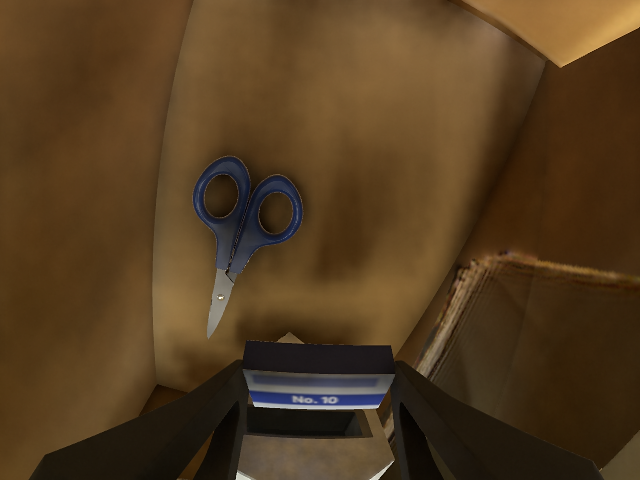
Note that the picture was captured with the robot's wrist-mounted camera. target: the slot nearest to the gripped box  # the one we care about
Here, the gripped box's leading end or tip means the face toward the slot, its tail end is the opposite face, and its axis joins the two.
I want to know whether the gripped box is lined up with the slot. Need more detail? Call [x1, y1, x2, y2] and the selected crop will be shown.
[220, 260, 440, 480]
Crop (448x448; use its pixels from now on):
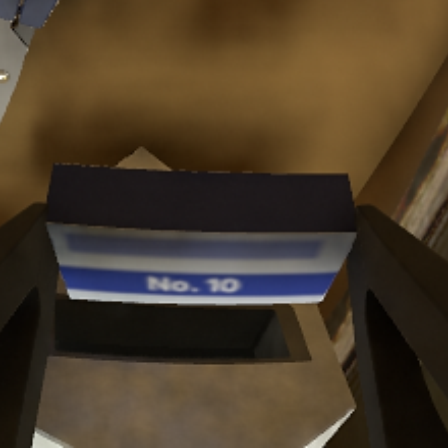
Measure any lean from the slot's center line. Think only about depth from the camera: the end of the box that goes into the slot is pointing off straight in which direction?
Away from the camera
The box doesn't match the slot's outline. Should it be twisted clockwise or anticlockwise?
anticlockwise
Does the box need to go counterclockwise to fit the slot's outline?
Yes
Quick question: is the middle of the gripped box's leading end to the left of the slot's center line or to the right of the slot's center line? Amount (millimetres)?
0.2 mm left
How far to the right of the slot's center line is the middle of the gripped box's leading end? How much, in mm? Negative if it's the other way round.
-0.2
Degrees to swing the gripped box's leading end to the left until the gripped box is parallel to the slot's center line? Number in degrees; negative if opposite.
+8
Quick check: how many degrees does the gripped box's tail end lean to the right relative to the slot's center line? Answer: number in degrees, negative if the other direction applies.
-8
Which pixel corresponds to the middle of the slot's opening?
[173, 332]
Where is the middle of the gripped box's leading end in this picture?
[196, 276]
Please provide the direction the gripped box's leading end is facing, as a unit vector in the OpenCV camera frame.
[-0.05, 0.83, 0.56]
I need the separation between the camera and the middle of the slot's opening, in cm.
15.2 cm
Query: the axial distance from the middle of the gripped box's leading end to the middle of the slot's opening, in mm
19.4
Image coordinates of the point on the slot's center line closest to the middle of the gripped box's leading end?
[197, 276]
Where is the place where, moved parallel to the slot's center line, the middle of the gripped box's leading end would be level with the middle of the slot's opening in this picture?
[172, 332]
